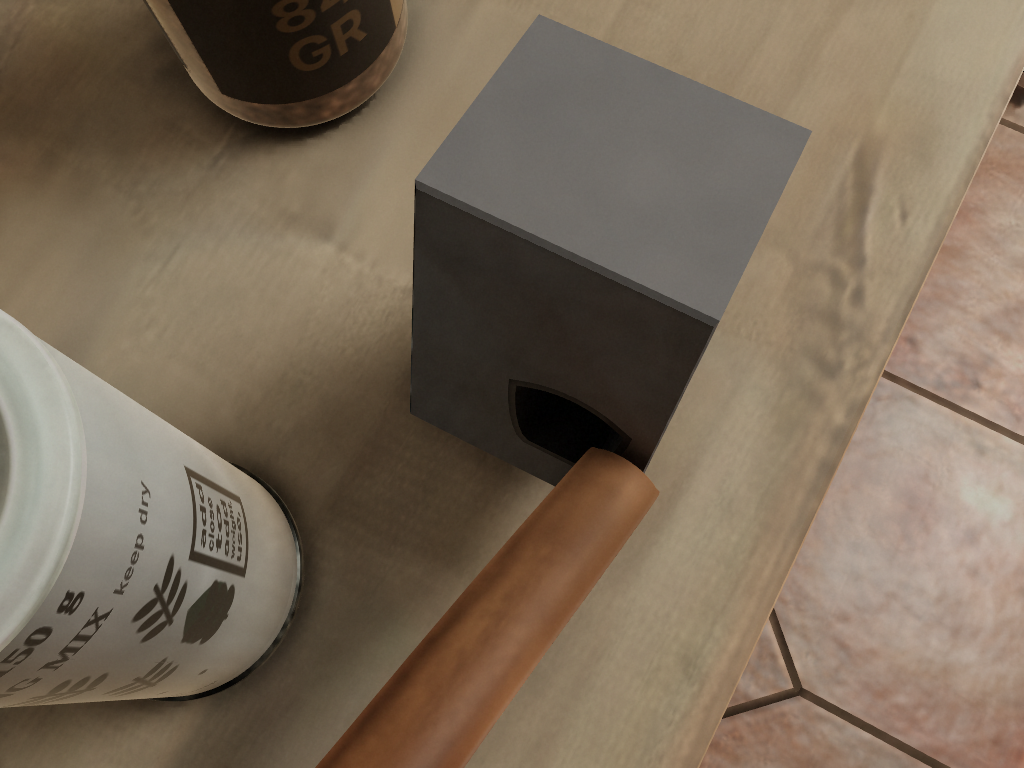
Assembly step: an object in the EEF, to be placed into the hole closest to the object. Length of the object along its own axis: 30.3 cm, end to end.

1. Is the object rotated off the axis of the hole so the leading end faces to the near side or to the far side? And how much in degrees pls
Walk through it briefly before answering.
If it were straight, the object would be seen about 63° from end-on
It's seen about 55° from end-on
Its rear end leans 63 - 55 = 8° to the near side, so its leading end points to the far side
=> far side, 8 deg
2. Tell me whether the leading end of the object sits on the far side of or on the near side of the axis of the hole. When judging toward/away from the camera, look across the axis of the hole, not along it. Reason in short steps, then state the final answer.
Leading end at (619, 482), hole at (563, 429)
Gap along the axis ≈ 2.9 mm
Pushed straight in, it lands at (627, 468)
Its miss has a component of 4.8 px to the far side
Scale that way ≈ 3.01 px/mm
Offset = 4.8 / 3.01 = 1.6 mm
=> far side
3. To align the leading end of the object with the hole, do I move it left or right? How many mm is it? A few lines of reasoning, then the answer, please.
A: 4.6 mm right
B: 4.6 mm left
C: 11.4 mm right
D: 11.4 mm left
Leading end at (619, 482), hole at (563, 429)
Gap along the axis ≈ 2.9 mm
Pushed straight in, it lands at (627, 468)
Its miss has a component of 74.2 px right
Scale that way ≈ 6.5 px/mm
Offset = 74.2 / 6.5 = 11.4 mm
=> D
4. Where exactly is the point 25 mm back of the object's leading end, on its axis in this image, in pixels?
(528, 598)
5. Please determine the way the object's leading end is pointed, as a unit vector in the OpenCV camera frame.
[0.57, -0.59, 0.58]
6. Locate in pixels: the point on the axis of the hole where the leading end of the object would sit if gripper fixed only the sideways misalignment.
(555, 443)
